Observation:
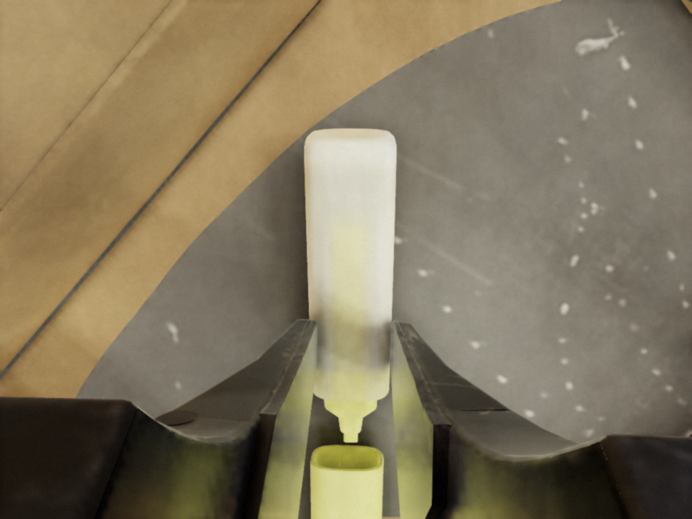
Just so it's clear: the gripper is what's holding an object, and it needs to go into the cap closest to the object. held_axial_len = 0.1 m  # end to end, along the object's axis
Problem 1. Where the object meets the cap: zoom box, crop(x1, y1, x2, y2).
crop(280, 330, 460, 510)
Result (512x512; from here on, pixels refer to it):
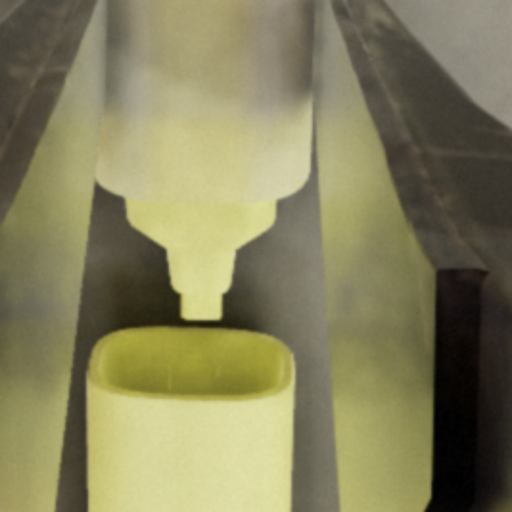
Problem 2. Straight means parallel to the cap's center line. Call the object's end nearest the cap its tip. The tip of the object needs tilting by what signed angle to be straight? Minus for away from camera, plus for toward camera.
+16°
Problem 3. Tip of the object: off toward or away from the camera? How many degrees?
Away, 16°
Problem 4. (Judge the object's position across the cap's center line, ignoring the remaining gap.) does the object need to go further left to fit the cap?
yes
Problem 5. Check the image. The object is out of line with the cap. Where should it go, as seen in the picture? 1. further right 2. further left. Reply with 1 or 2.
2
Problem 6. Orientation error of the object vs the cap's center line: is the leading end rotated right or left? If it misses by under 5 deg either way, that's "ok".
ok
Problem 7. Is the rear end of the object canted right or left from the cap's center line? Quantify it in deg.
Left, 1 deg
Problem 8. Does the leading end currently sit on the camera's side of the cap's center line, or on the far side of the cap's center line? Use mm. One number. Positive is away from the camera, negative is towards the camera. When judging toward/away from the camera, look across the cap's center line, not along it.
0.9
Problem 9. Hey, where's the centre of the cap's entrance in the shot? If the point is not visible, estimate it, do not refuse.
(191, 362)
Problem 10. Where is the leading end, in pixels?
(201, 316)
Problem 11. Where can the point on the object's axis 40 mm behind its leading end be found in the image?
(201, 23)
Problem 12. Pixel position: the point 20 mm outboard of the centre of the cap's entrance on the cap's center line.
(193, 198)
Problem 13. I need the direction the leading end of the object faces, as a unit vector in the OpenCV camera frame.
[0.00, 0.91, 0.42]
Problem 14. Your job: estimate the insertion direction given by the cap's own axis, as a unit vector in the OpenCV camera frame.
[-0.01, 0.99, 0.16]
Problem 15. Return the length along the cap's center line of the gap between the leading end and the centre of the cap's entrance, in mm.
5.2 mm
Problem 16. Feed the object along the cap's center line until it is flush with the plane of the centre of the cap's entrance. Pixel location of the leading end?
(200, 358)
